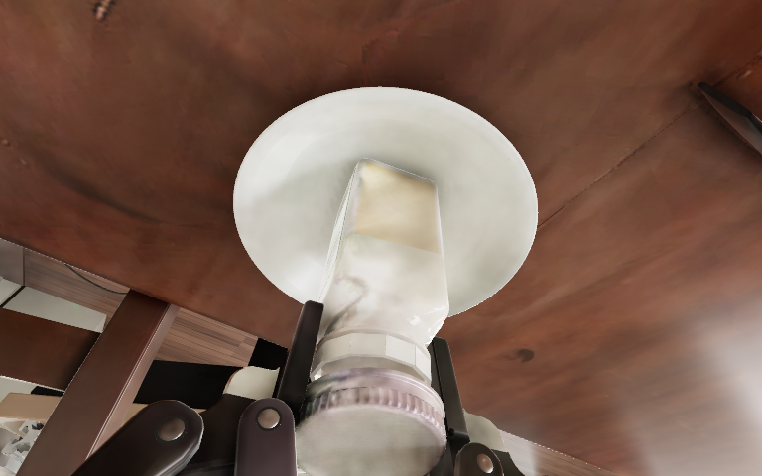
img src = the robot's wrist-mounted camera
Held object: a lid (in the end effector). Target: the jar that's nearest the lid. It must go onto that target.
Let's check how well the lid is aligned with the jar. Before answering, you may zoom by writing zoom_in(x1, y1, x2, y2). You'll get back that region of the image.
zoom_in(230, 236, 470, 476)
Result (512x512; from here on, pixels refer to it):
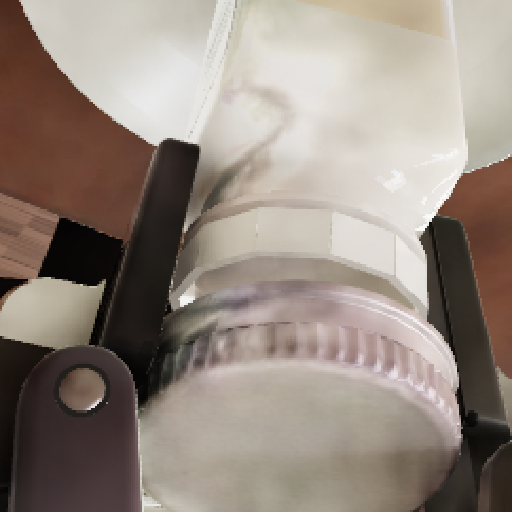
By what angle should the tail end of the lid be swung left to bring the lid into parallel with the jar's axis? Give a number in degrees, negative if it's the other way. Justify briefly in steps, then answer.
Leading end at (293, 383)
10 mm back along its center line: (292, 460)
If it were straight, that would be at (286, 466)
The difference has a component of 5.4 px right
At about 7.97 px/mm, that's 5.4 / 7.97 = 0.7 mm
Its tail end leans asin(0.7 / 10) = 4° that way, so its leading end points left
Answer: +4
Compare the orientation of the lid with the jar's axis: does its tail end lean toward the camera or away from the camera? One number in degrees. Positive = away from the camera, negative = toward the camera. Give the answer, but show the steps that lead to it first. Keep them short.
Leading end at (293, 383)
10 mm back along its center line: (292, 460)
If it were straight, that would be at (286, 466)
The difference has a component of 4.5 px toward the camera
At about 2.76 px/mm, that's 4.5 / 2.76 = 1.6 mm
Its tail end leans asin(1.6 / 10) = 9° that way, so its leading end points away from the camera
Answer: -9
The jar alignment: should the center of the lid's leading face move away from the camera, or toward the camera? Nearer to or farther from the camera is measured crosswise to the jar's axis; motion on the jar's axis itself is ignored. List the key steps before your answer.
Leading end at (293, 383), jar at (299, 319)
Gap along the axis ≈ 10.1 mm
Pushed straight on, it lands at (299, 312)
Its miss has a component of 7.3 px toward the camera
Scale that way ≈ 3.23 px/mm
Offset = 7.3 / 3.23 = 2.3 mm
Answer: away
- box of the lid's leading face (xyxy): [128, 277, 456, 468]
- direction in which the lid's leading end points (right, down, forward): [-0.02, -0.53, 0.85]
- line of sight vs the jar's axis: 64 degrees
